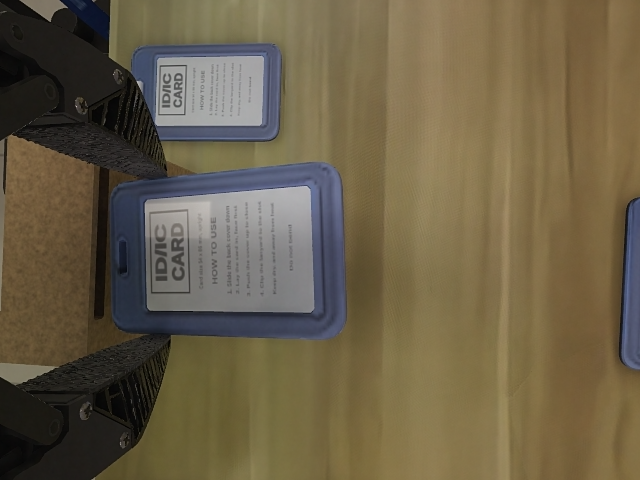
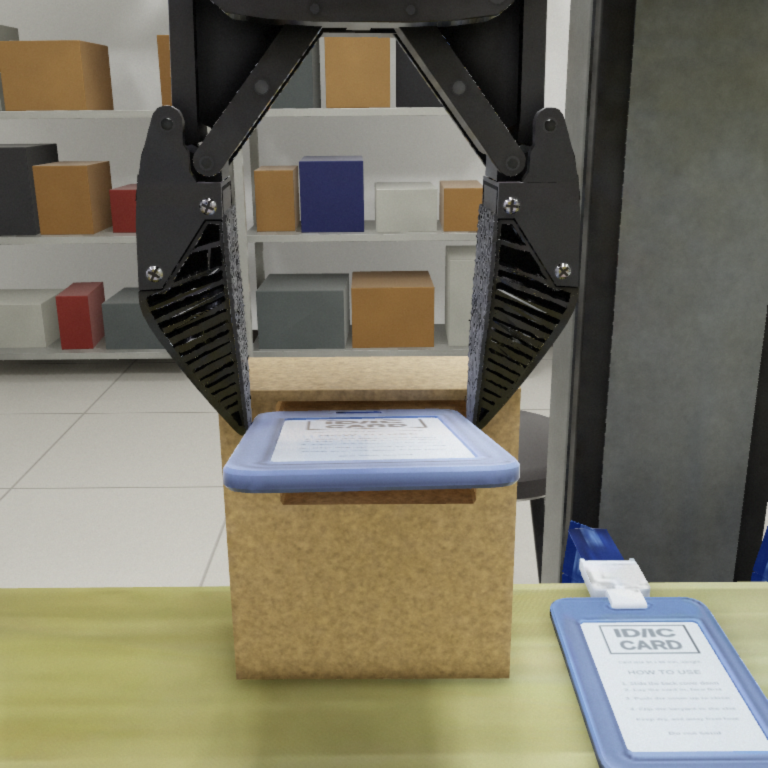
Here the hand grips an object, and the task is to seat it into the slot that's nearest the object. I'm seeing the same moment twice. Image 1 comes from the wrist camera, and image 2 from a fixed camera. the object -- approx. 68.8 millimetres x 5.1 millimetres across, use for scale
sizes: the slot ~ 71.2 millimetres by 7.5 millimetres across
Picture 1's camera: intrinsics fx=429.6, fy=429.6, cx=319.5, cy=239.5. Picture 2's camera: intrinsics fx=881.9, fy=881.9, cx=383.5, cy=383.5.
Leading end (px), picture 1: (113, 257)
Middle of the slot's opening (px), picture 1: (101, 242)
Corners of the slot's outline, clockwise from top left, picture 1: (99, 164), (109, 167), (103, 318), (93, 320)
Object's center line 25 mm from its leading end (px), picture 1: (158, 255)
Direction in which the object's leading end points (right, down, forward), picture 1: [-0.95, 0.04, 0.31]
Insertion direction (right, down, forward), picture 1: [-0.99, -0.03, 0.11]
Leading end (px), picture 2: (357, 416)
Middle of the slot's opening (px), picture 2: (377, 410)
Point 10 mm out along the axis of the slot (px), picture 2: (376, 420)
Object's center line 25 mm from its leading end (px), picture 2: (360, 426)
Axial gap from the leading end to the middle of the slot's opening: 5.8 mm
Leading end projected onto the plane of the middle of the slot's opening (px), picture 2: (358, 411)
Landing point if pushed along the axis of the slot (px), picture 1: (101, 257)
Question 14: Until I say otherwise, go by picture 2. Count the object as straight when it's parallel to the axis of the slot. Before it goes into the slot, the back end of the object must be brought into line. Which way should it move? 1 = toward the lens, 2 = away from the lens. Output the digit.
2
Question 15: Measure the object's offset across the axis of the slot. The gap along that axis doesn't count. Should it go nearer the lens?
Yes
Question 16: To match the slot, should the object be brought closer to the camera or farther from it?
Closer
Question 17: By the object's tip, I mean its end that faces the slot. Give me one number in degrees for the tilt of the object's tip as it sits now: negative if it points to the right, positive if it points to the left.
+3.1°
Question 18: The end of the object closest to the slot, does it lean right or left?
It leans left.
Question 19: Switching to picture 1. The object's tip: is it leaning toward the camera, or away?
away
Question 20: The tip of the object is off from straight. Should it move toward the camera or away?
toward
